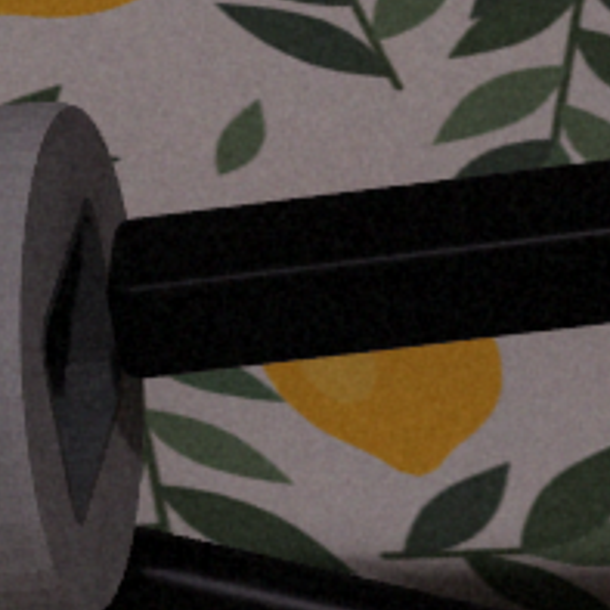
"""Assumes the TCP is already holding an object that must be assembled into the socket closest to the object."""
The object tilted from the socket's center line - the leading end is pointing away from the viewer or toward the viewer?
Toward
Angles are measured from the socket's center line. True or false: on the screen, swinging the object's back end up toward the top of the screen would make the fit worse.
True
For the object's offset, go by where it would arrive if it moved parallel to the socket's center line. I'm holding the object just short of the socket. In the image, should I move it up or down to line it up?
down
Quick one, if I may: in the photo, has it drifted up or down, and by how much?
Up, 2.6 mm
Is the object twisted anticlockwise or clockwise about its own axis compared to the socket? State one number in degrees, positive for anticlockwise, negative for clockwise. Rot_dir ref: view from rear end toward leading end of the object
-5
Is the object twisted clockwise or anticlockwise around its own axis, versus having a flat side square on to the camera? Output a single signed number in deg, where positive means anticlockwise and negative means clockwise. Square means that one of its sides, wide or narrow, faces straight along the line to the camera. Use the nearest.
27
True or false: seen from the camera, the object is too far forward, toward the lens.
False
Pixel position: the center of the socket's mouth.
(84, 360)
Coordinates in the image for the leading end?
(116, 301)
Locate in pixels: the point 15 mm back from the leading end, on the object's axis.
(452, 260)
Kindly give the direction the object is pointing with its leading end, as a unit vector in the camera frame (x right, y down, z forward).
[-0.97, 0.11, 0.23]
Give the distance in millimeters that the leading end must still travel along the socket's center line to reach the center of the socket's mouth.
1.3 mm
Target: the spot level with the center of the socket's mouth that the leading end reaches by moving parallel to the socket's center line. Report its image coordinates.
(86, 302)
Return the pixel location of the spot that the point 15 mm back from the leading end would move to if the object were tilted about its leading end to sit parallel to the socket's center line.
(449, 285)
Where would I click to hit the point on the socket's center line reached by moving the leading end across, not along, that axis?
(113, 359)
